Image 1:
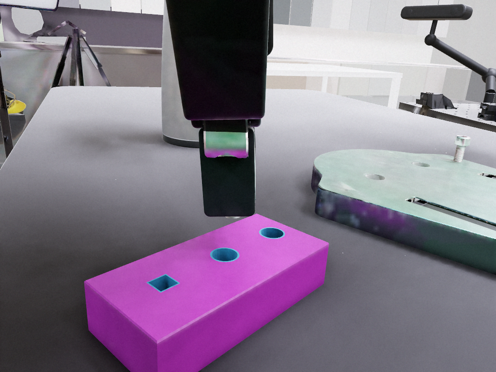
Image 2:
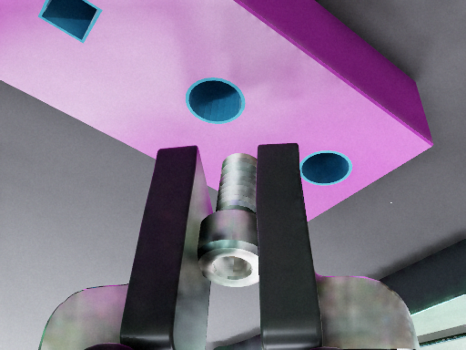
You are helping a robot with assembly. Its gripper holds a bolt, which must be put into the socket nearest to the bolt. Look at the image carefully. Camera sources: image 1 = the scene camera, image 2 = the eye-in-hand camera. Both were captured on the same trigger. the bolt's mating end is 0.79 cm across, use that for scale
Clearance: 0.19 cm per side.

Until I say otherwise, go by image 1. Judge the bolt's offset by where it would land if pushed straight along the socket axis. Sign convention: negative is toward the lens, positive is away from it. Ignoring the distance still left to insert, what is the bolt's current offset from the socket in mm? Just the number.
6

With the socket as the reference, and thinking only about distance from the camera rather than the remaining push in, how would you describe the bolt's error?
Further from the camera than the target

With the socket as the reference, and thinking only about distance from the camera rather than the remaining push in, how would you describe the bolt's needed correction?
Closer to the camera

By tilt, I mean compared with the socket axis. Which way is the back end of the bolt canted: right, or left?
It's canted left.

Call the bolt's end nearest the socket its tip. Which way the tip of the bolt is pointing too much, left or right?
It points too much to the right.

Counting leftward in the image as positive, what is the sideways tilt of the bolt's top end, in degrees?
5°

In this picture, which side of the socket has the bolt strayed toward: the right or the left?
It has strayed toward the right.
